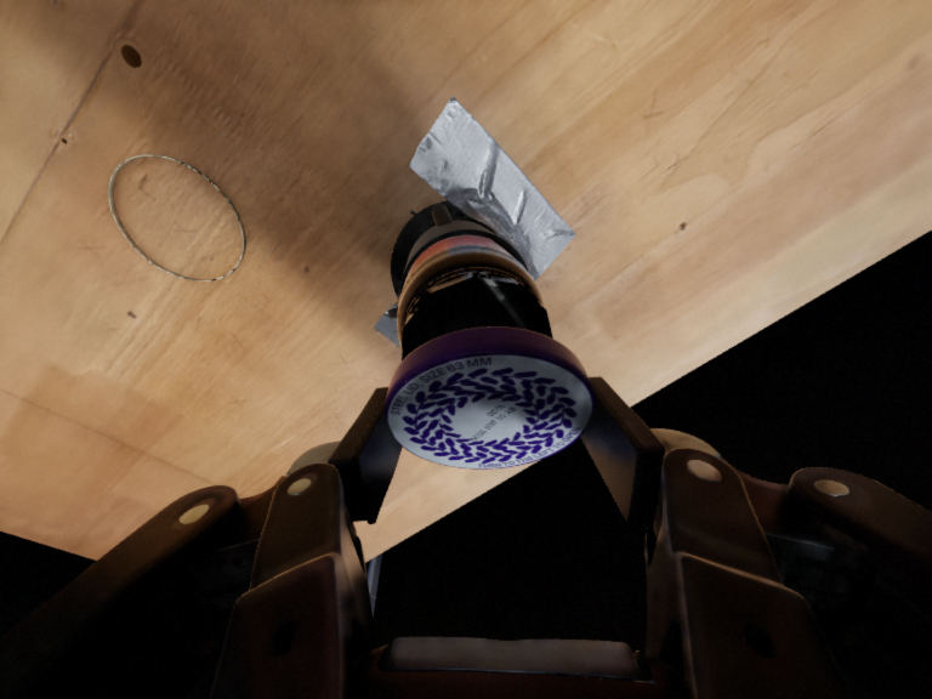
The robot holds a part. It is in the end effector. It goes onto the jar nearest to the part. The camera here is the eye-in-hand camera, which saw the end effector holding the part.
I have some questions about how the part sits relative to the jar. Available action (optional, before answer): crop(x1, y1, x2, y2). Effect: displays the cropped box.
crop(270, 130, 660, 520)
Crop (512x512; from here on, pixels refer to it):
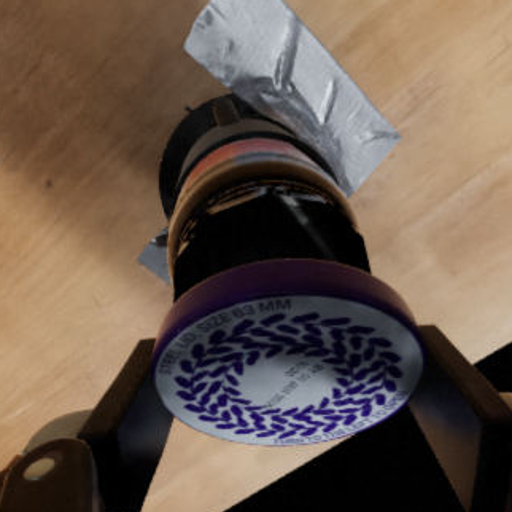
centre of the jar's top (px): (274, 294)
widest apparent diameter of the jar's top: 201 px
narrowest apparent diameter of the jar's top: 175 px
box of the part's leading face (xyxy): [157, 255, 415, 416]
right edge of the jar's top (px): (373, 270)
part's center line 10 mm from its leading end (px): (288, 388)
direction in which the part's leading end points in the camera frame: [-0.02, -0.69, 0.72]
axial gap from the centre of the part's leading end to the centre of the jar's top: 1.86 cm
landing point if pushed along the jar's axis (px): (276, 316)
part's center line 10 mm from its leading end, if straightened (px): (291, 381)

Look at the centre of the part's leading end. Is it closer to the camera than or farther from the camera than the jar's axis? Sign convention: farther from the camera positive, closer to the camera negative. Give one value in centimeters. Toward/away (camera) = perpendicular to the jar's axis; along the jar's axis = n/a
0.78

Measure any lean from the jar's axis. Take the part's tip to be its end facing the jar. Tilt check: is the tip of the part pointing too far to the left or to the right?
right

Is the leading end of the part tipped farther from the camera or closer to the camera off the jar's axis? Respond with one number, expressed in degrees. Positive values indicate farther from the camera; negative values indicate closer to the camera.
-14.3
